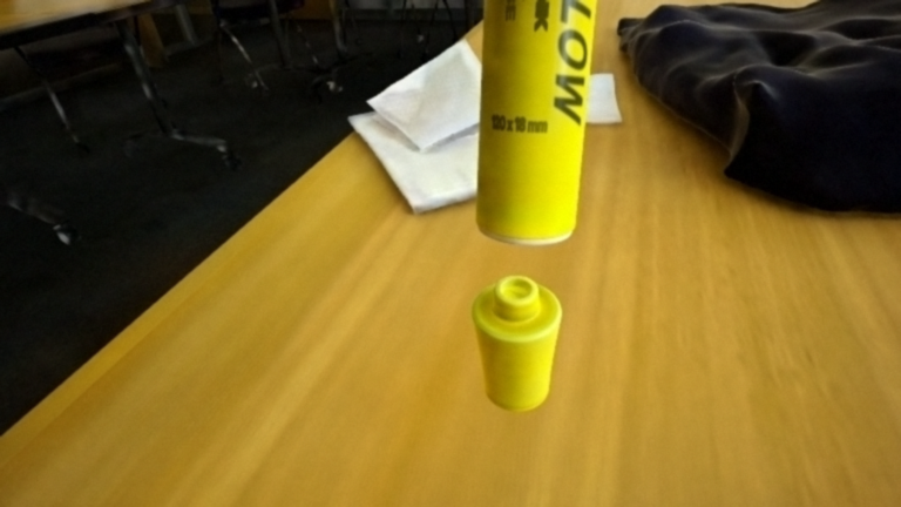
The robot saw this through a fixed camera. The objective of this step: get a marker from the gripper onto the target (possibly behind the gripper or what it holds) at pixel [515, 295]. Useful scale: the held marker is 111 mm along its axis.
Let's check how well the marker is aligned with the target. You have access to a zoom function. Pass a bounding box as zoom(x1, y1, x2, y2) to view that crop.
zoom(360, 30, 660, 330)
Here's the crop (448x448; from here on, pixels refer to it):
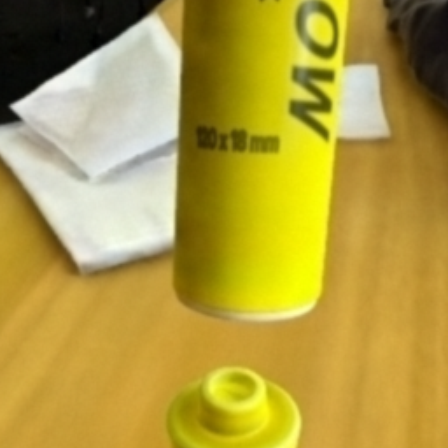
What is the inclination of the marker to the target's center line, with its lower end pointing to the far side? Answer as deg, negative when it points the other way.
-14
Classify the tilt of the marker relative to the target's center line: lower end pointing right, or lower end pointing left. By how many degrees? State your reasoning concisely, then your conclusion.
Lower end at [244, 297]
30 mm back along its center line: [262, 39]
If it were straight, that would be at [246, 50]
The difference has a component of 17.1 px right
At about 9.57 px/mm, that's 17.1 / 9.57 = 1.8 mm
Its upper end leans asin(1.8 / 30) = 3° that way, so its lower end points left
So: 3° left
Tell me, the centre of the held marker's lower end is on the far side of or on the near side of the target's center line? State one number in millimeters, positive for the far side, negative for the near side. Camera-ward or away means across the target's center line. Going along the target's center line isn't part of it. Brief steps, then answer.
Lower end at [244, 297], target at [232, 396]
Gap along the axis ≈ 15.3 mm
Pushed straight on, it lands at [243, 391]
Its miss has a component of 5.4 px to the far side
Scale that way ≈ 4.79 px/mm
Offset = 5.4 / 4.79 = 1.1 mm
So: 1.1
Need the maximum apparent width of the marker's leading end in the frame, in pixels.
146
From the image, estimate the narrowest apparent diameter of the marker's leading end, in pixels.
49
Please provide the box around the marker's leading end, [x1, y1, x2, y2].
[172, 275, 318, 324]
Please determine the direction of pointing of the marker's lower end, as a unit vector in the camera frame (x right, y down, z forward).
[-0.01, 0.92, 0.38]
